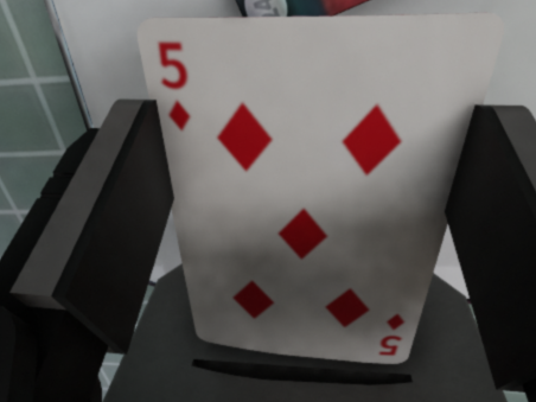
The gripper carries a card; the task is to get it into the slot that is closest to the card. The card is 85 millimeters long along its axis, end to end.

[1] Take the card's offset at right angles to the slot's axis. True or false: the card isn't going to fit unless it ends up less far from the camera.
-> True
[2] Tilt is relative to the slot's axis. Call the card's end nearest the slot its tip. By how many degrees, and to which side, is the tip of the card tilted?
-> 3° to the left
